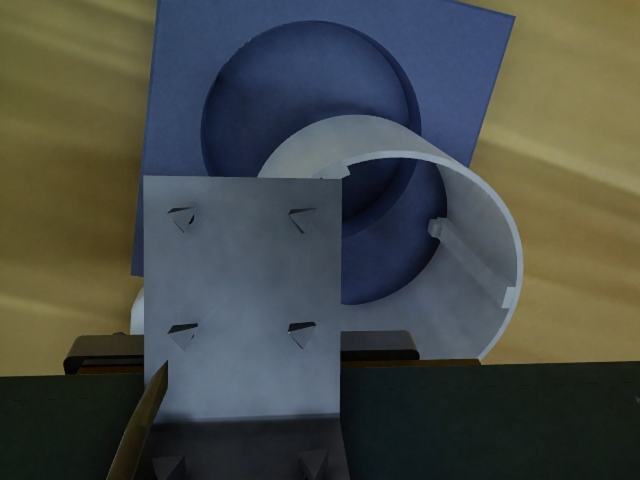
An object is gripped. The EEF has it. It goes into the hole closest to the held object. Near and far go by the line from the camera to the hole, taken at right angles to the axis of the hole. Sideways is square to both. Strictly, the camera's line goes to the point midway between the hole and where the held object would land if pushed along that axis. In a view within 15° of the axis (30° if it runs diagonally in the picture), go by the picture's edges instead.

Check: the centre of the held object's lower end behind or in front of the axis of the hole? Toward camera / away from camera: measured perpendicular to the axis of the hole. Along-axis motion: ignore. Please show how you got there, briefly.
Leading end at (351, 219), hole at (313, 140)
Gap along the axis ≈ 2.7 mm
Pushed straight in, it lands at (350, 217)
Its miss has a component of 84.7 px away from the viewer
Scale that way ≈ 2.45 px/mm
Offset = 84.7 / 2.45 = 34.6 mm
So: Behind
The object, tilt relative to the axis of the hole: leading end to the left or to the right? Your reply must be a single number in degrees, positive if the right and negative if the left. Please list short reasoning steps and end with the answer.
Leading end at (351, 219)
50 mm back along its center line: (377, 273)
If it were straight, that would be at (379, 270)
The difference has a component of 3.4 px to the left
At about 3.21 px/mm, that's 3.4 / 3.21 = 1.1 mm
Its tail end leans asin(1.1 / 50) = 1° that way, so its leading end points to the right
So: 1
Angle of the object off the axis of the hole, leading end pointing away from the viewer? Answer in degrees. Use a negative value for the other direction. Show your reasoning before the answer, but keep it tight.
Leading end at (351, 219)
50 mm back along its center line: (377, 273)
If it were straight, that would be at (379, 270)
The difference has a component of 1.5 px away from the viewer
At about 2.85 px/mm, that's 1.5 / 2.85 = 0.5 mm
Its tail end leans asin(0.5 / 50) = 1° that way, so its leading end points toward the viewer
So: -1
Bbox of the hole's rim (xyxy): [200, 20, 421, 243]
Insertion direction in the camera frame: [-0.12, -0.35, 0.93]
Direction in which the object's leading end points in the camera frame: [-0.10, -0.37, 0.92]
